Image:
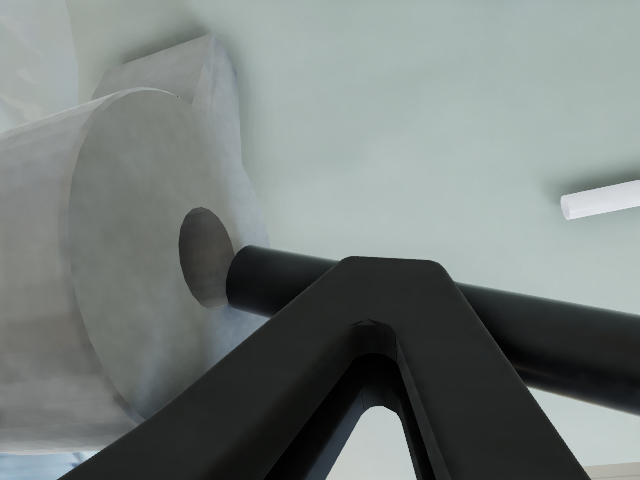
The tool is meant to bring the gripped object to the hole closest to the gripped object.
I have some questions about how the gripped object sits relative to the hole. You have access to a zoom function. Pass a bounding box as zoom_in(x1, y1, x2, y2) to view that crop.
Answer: zoom_in(110, 170, 330, 390)
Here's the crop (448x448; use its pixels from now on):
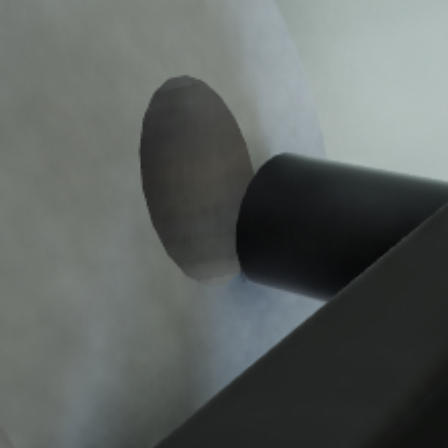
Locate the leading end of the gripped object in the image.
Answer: (278, 219)
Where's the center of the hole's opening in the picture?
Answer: (205, 179)
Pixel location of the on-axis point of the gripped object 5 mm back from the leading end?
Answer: (329, 230)
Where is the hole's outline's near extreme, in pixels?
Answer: (142, 187)
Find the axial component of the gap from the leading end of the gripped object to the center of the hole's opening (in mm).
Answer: 2 mm
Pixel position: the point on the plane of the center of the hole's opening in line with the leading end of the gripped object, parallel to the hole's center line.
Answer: (253, 223)
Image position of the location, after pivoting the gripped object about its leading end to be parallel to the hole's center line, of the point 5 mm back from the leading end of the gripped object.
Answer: (333, 209)
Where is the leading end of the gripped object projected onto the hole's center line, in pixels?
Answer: (231, 174)
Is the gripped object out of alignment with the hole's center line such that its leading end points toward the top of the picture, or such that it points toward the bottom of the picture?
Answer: Up
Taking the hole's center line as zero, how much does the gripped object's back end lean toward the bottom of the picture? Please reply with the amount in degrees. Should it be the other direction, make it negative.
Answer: +19
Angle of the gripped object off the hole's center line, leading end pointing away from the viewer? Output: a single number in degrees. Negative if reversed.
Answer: +10
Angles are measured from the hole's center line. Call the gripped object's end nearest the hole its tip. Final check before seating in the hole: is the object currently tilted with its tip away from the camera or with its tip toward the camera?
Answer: It is tilted with its tip 10° away from the camera.
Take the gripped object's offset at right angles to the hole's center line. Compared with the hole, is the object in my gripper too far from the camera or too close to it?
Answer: It's too far from the camera.
